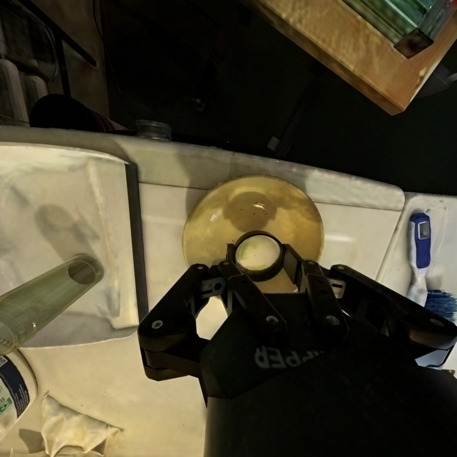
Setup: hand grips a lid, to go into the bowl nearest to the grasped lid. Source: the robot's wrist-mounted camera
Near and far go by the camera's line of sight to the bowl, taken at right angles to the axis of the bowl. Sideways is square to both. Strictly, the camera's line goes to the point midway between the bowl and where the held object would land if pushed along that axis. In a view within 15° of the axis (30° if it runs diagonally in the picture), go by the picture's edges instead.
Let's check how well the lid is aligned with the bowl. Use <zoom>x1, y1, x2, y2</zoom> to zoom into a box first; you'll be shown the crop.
<zoom>160, 90, 430, 360</zoom>
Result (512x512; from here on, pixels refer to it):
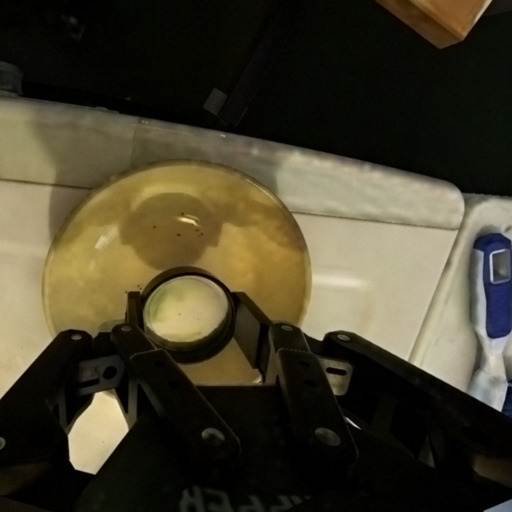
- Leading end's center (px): x=183, y=310
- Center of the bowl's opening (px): x=176, y=299
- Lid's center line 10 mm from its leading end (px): x=187, y=318
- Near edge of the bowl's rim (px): x=127, y=175
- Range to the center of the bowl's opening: 17.5 cm
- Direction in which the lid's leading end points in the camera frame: [-0.03, -0.27, 0.96]
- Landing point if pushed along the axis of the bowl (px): x=182, y=308
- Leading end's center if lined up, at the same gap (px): x=177, y=300
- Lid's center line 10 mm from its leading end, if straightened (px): x=186, y=318
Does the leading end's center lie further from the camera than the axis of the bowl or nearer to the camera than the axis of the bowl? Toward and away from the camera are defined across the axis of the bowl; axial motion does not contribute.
Further
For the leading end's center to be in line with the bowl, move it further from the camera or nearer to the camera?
Nearer
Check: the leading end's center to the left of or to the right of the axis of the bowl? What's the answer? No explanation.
Right
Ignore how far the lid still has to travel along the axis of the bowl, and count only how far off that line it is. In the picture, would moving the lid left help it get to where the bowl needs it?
Yes
